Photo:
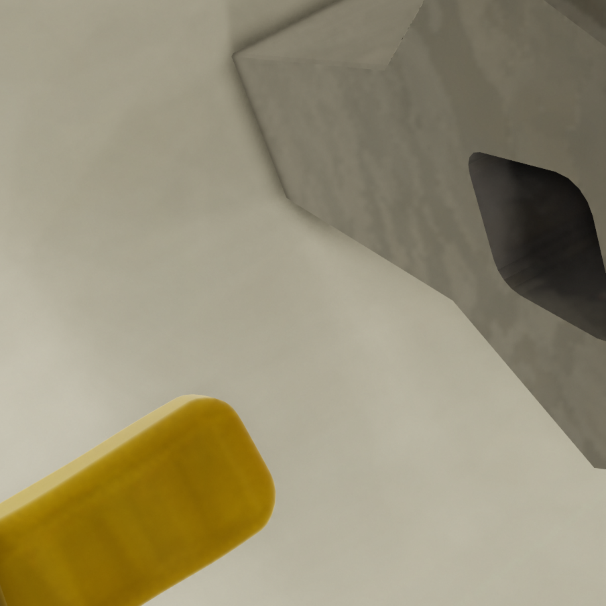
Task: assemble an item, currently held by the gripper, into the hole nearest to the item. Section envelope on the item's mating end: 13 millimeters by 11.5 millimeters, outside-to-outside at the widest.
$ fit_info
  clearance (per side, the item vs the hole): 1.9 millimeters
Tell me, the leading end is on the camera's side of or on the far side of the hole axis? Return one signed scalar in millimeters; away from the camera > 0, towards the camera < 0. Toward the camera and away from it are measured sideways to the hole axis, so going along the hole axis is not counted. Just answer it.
-0.2
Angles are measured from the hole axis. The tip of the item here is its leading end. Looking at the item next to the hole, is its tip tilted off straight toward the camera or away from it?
Its tip is tilted off away from the camera.
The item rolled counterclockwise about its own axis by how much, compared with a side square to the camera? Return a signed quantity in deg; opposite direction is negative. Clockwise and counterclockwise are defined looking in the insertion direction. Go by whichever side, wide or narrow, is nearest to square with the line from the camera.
-11
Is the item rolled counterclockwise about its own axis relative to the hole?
yes
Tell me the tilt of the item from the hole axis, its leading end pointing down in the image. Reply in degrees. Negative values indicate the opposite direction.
-3
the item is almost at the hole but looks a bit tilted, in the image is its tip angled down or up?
its tip is angled up.
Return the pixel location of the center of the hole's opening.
(537, 242)
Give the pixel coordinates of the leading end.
(247, 438)
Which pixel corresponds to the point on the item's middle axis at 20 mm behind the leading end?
(34, 566)
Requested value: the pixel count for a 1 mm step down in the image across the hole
11.9
